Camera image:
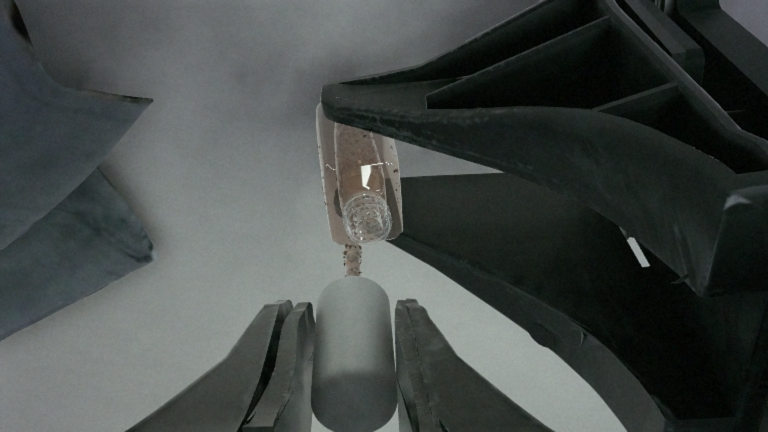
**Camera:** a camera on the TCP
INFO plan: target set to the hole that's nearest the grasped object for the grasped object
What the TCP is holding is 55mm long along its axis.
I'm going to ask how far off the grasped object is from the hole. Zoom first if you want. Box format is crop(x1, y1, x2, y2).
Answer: crop(260, 180, 460, 380)
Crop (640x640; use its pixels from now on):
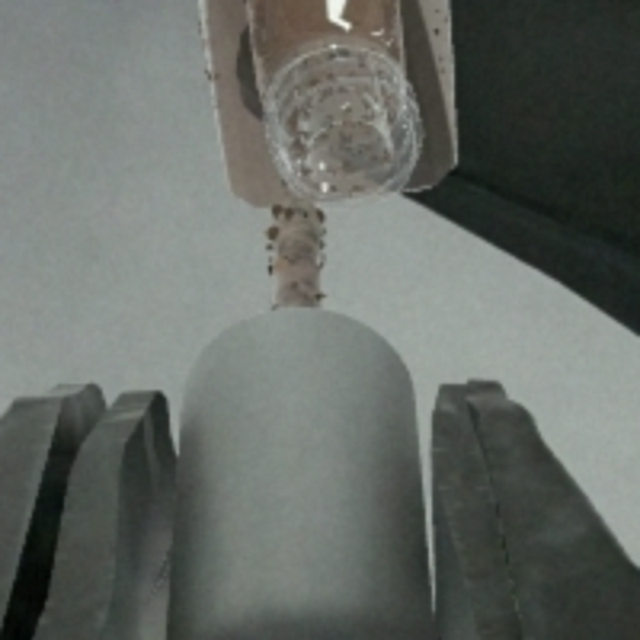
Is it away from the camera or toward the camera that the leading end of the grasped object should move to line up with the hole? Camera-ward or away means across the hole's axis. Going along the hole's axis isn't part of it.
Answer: away
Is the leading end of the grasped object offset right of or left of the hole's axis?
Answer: left
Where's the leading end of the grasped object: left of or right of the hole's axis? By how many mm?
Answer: 5 mm left
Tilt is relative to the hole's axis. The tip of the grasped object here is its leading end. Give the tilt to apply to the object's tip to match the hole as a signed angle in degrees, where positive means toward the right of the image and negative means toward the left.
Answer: -3.0°
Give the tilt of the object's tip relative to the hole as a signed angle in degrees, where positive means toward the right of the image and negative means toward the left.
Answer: +3.0°
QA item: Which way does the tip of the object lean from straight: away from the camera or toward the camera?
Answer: The tip leans 7.7° away from the camera.
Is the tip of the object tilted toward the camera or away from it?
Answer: away
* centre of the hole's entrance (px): (349, 157)
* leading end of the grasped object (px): (295, 216)
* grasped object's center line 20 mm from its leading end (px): (297, 367)
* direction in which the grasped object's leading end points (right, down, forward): [-0.04, -0.45, 0.89]
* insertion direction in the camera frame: [-0.11, -0.56, 0.82]
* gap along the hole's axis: 11 mm
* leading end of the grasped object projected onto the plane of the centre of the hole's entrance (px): (285, 133)
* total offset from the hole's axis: 6 mm
